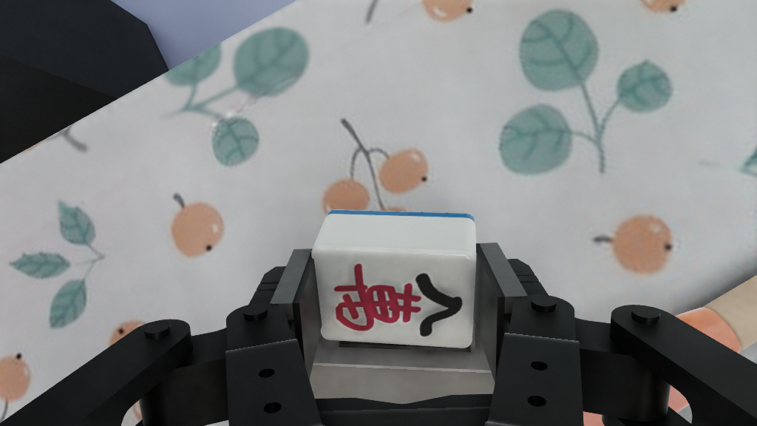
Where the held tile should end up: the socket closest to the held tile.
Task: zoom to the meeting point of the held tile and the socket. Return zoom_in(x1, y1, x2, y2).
zoom_in(260, 156, 530, 426)
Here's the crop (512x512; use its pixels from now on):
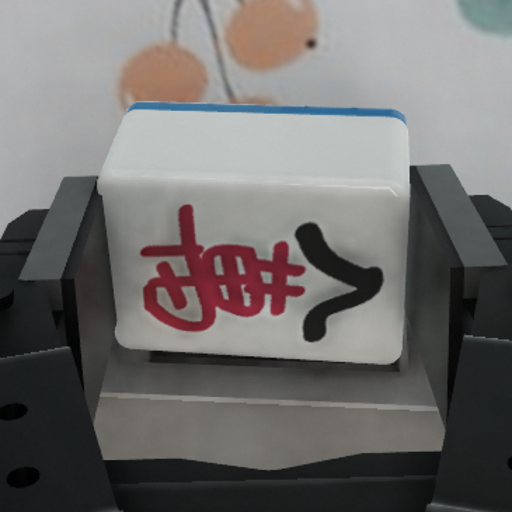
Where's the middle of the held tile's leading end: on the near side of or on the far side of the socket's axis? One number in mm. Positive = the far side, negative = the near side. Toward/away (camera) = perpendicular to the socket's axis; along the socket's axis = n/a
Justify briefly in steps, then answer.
Leading end at [262, 313], socket at [265, 317]
Gap along the axis ≈ 2.0 mm
Pushed straight in, it lands at [263, 323]
Its miss has a component of 6.4 px to the near side
Scale that way ≈ 4.12 px/mm
Offset = 6.4 / 4.12 = 1.6 mm
Final answer: -1.6
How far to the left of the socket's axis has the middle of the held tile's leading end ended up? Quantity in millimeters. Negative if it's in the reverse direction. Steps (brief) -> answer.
Leading end at [262, 313], socket at [265, 317]
Gap along the axis ≈ 2.0 mm
Pushed straight in, it lands at [263, 323]
Its miss has a component of 2.6 px left
Scale that way ≈ 6.29 px/mm
Offset = 2.6 / 6.29 = 0.4 mm
Final answer: 0.4
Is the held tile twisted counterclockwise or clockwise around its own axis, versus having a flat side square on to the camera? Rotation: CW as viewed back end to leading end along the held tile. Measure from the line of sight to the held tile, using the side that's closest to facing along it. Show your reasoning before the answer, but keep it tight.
Across its leading end, its midline runs from [130, 306] to [399, 321]
Square to the camera, that would run from [128, 317] to [397, 310]
So it's rolled about 7° clockwise
Final answer: Clockwise
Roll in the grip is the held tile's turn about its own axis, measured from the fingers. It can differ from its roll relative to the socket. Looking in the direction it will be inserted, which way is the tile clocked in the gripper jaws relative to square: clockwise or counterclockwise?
Clockwise
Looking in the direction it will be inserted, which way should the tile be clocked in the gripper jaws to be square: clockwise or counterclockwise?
Counterclockwise
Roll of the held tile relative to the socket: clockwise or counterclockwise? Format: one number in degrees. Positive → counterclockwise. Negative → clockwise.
-1
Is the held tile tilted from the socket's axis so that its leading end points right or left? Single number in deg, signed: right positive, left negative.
0
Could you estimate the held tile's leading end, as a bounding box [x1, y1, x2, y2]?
[116, 264, 399, 370]
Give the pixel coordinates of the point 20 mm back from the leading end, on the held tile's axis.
[259, 209]
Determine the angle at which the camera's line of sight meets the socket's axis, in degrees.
50
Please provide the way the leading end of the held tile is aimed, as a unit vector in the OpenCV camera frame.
[0.04, 0.87, 0.49]
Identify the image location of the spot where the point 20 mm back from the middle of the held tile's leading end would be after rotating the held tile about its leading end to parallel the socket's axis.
[258, 208]
